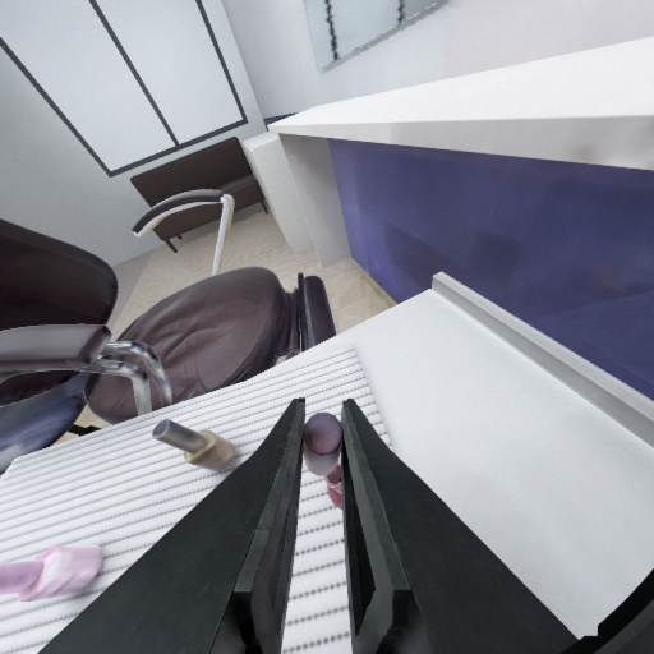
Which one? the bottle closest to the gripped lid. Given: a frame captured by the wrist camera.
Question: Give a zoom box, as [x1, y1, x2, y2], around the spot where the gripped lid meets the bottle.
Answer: [240, 390, 370, 520]
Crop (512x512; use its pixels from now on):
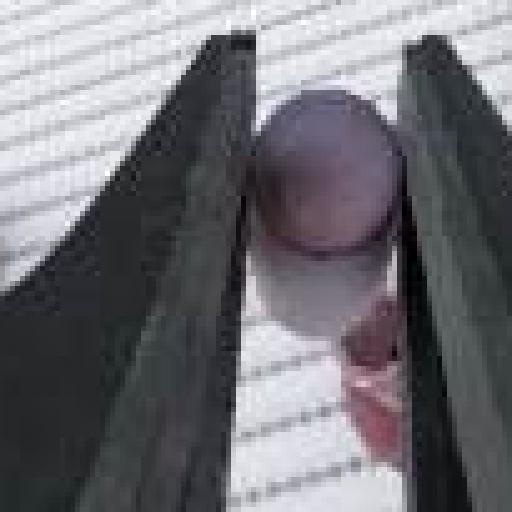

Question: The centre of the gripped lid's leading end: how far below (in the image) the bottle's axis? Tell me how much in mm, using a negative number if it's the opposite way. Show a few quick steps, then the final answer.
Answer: Leading end at (319, 259), bottle at (372, 332)
Gap along the axis ≈ 27.2 mm
Pushed straight on, it lands at (374, 310)
Its miss has a component of 22.2 px up in the image
Scale that way ≈ 8.46 px/mm
Offset = 22.2 / 8.46 = 2.6 mm
Final answer: -2.6

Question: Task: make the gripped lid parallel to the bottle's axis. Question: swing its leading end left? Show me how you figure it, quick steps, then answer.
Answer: Leading end at (319, 259)
30 mm back along its center line: (326, 177)
If it were straight, that would be at (230, 176)
The difference has a component of 91.9 px right
At about 10.3 px/mm, that's 91.9 / 10.3 = 8.9 mm
Its tail end leans asin(8.9 / 30) = 17° that way, so its leading end points left
Final answer: No

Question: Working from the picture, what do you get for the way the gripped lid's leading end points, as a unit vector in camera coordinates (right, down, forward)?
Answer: [-0.04, 0.67, 0.74]

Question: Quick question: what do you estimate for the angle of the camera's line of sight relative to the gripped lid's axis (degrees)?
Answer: 13 degrees

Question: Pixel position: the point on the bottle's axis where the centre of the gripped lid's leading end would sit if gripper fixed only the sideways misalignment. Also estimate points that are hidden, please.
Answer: (316, 285)
